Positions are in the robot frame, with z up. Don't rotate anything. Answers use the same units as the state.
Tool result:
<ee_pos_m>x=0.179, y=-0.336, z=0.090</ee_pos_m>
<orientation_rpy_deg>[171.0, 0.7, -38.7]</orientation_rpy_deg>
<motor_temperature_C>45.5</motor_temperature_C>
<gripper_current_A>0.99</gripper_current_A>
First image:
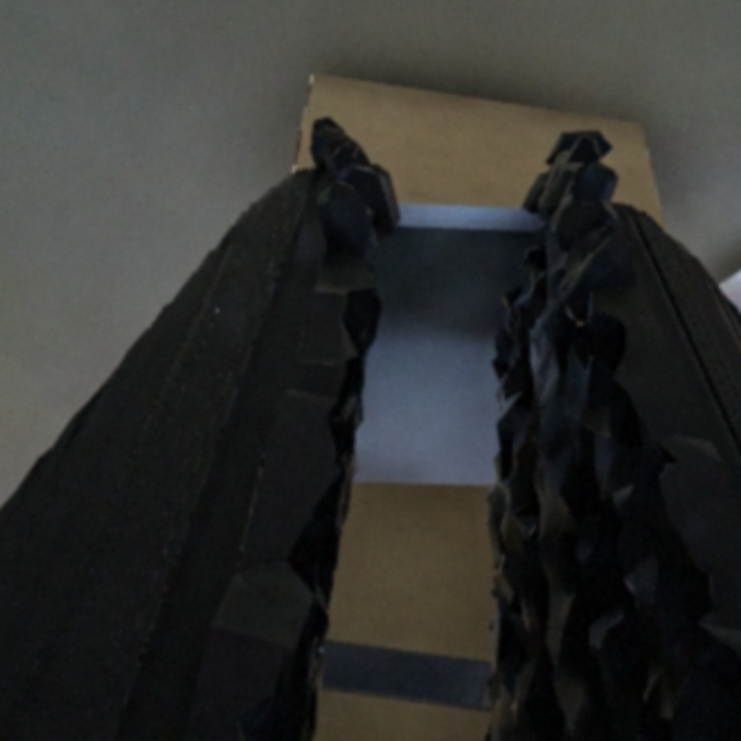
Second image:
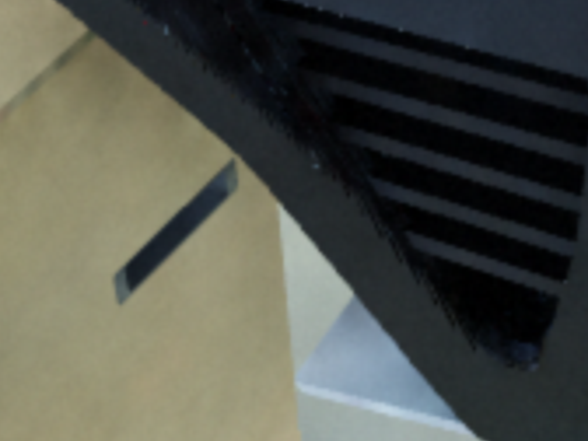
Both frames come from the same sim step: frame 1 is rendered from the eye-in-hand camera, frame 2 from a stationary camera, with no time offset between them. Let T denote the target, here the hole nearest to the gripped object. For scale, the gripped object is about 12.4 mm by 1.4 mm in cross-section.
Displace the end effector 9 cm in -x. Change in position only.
x=-0.090, y=0.000, z=0.000
